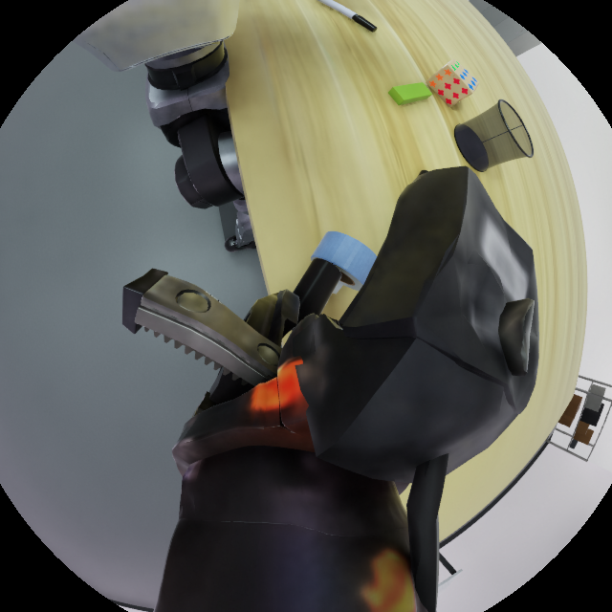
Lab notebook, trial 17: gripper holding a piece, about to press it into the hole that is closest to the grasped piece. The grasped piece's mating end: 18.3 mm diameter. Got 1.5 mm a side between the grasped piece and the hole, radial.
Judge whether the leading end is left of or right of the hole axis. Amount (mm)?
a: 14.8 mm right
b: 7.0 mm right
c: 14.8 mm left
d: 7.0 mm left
d
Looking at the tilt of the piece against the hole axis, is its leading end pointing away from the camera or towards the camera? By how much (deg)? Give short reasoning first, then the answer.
If it were straight, the piece would be seen about 77° from end-on
It's seen about 67° from end-on
Its back end leans 77 - 67 = 10° towards the camera, so its leading end points away from the camera
Answer: away, 10 degrees
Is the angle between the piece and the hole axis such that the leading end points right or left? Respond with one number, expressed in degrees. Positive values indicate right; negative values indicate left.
-1
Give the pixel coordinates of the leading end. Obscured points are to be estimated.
(327, 267)
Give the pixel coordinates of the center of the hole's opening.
(337, 274)
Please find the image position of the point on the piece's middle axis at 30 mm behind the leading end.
(299, 314)
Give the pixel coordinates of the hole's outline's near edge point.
(340, 271)
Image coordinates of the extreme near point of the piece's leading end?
(330, 261)
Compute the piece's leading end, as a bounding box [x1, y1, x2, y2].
[312, 257, 342, 277]
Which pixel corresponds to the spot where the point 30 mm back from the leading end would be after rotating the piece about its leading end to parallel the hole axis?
(298, 315)
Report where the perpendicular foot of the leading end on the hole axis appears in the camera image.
(335, 278)
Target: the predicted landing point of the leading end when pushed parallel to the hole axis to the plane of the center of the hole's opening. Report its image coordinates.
(329, 264)
